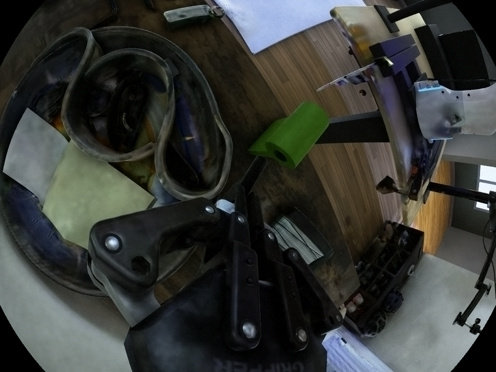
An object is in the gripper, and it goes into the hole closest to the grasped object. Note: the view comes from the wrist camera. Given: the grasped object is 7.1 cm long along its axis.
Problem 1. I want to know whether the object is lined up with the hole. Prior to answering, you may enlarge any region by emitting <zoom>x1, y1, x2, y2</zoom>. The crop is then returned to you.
<zoom>220, 100, 320, 200</zoom>
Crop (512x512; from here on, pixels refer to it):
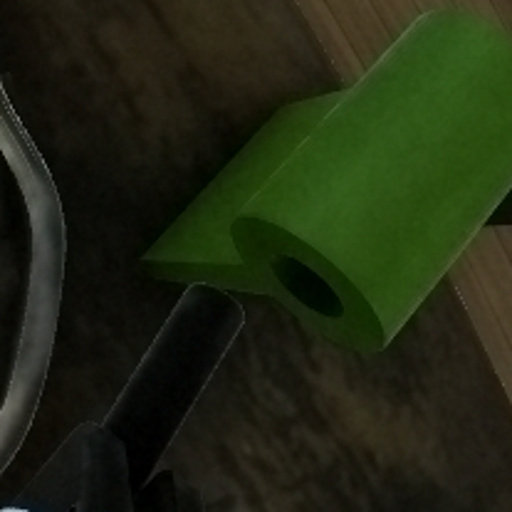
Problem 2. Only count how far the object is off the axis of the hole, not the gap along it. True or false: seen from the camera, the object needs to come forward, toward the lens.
False
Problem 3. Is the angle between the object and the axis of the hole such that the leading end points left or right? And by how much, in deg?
left, 9.0°
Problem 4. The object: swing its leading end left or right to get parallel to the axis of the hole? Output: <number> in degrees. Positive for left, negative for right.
-9.0
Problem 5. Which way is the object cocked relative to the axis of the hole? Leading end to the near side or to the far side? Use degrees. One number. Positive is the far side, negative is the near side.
-1.6
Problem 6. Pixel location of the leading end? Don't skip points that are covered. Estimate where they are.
(221, 296)
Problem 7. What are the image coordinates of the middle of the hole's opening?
(306, 286)
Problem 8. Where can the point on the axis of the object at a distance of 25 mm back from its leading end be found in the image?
(134, 435)
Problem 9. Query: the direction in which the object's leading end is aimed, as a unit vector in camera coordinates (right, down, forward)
[0.53, -0.85, 0.07]
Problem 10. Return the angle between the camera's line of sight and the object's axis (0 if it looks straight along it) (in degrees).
76.1°
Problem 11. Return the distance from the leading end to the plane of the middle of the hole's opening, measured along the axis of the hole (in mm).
11.2 mm
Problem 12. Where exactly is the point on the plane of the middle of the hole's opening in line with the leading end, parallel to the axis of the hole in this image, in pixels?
(266, 244)
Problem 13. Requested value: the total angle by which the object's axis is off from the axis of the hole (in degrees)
9.1°
